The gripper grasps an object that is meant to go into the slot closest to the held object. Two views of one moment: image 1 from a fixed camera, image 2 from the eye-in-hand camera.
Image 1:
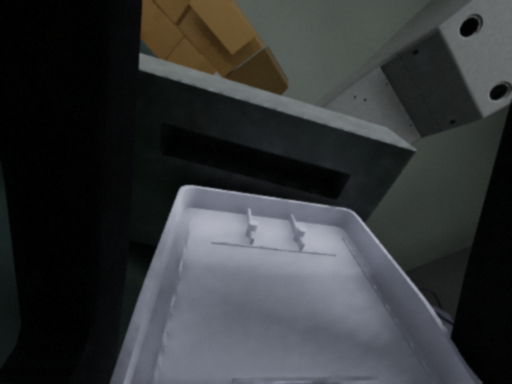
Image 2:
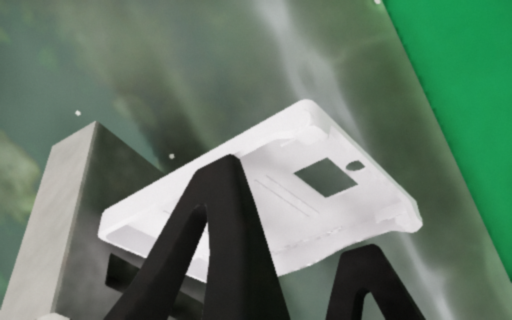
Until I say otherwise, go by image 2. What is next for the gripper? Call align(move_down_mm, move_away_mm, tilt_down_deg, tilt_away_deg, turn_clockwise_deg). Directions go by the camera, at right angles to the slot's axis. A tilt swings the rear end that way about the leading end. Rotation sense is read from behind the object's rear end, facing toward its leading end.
align(16.7, 0.5, 0, 9, 2)
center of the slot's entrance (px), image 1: [255, 164]
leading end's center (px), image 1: [270, 207]
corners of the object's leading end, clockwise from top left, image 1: [183, 183], [351, 208], [342, 226], [181, 205]
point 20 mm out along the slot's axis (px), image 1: [252, 194]
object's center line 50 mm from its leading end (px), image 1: [309, 346]
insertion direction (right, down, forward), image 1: [0.06, -0.55, 0.84]
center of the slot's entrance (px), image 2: [175, 303]
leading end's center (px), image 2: [170, 257]
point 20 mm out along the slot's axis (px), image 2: [218, 287]
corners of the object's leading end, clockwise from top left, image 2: [100, 213], [228, 271], [228, 292], [95, 238]
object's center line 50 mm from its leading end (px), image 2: [274, 213]
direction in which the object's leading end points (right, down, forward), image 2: [-0.77, 0.40, 0.50]
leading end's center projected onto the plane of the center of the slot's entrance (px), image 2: [160, 261]
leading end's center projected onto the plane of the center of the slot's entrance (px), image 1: [270, 199]
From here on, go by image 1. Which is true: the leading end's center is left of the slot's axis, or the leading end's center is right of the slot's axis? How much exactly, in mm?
right, 6.4 mm
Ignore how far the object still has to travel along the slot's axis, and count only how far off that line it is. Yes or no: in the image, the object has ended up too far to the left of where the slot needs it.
No
